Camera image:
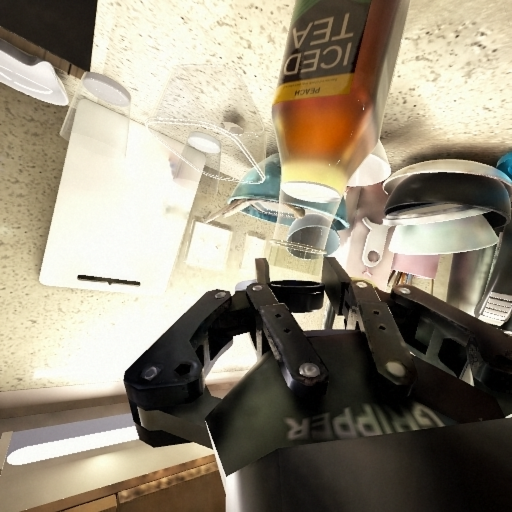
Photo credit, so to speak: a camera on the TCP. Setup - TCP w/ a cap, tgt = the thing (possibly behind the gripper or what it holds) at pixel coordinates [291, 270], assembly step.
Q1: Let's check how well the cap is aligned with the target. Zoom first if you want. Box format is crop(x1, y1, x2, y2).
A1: crop(230, 240, 350, 360)
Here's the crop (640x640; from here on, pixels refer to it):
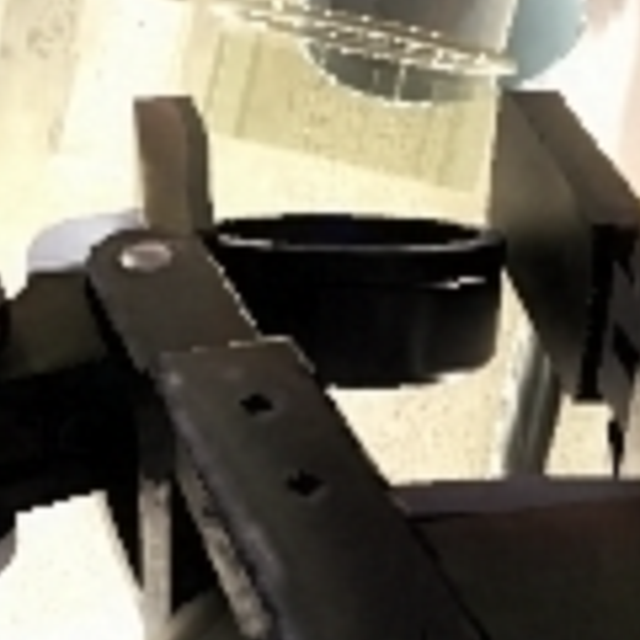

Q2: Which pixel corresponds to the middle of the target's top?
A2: [330, 160]

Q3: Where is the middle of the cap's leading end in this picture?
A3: [342, 229]

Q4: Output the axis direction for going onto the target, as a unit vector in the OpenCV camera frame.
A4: [0.23, -0.97, 0.01]

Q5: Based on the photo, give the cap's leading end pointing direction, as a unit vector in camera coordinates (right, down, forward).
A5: [0.01, -1.00, -0.01]

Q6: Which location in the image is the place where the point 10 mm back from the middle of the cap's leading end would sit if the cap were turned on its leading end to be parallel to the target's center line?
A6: [324, 308]

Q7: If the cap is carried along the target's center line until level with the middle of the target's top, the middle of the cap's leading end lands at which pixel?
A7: [357, 166]

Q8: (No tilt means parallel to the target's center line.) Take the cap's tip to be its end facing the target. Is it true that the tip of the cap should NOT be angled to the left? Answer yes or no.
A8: yes

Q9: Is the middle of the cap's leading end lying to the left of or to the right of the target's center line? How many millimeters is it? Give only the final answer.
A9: 3 mm right

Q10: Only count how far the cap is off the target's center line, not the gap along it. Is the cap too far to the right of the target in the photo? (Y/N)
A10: Y

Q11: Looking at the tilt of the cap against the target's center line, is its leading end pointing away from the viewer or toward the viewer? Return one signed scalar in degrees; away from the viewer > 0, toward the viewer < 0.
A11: -3
